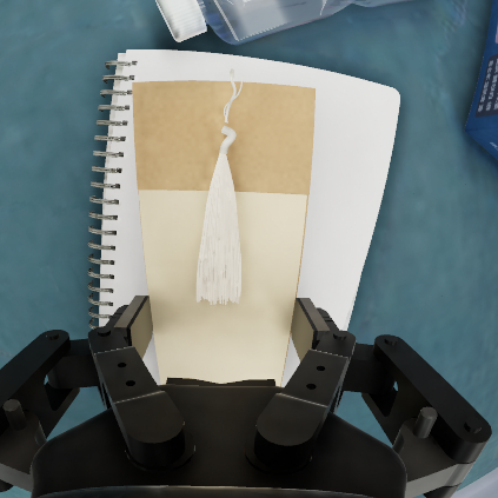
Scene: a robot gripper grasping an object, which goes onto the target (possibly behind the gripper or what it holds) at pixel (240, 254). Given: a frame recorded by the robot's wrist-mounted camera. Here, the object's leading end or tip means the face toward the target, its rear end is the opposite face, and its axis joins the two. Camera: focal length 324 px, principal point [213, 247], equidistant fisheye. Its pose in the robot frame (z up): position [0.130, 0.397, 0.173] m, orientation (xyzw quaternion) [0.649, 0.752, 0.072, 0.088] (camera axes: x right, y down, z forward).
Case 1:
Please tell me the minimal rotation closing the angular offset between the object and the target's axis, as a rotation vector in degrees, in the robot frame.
[1, -11, 0]
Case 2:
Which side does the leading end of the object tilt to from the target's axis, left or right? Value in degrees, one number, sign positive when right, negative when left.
1
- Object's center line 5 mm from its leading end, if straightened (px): [221, 317]
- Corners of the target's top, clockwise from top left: [127, 43], [399, 90], [320, 417], [99, 389]
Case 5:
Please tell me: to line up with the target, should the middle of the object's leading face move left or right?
Right
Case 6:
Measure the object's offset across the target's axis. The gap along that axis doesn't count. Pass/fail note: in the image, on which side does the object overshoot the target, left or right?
Left
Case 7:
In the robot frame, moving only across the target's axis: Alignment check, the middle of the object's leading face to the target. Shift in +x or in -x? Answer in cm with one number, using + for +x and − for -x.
-2.4
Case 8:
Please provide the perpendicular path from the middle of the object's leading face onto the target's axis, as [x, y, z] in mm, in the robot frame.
[-24.1, 6.2, 0.0]
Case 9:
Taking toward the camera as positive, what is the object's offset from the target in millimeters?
-22 mm
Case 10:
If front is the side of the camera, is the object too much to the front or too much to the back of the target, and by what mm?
Too much to the back, 22 mm.
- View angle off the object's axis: 36°
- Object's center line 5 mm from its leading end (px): [221, 319]
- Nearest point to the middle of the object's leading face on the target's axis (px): [243, 267]
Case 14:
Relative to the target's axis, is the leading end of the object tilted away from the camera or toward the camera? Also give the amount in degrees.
Toward, 11°
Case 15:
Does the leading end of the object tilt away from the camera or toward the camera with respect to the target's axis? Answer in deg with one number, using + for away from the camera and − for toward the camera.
-11
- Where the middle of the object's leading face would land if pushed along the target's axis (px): [222, 295]
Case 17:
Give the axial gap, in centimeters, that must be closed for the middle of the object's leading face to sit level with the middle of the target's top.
Hard to tell when looking along the axis: probably 1.4 to 3.3 cm. A look from the side would settle it.
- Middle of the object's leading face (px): [221, 313]
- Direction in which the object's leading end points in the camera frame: [0.04, -0.41, 0.91]
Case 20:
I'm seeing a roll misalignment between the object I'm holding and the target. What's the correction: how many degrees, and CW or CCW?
8° CW
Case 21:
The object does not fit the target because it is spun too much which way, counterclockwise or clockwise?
counterclockwise
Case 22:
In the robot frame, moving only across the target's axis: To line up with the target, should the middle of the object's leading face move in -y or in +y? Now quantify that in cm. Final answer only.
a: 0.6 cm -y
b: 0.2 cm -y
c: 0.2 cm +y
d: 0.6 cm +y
d
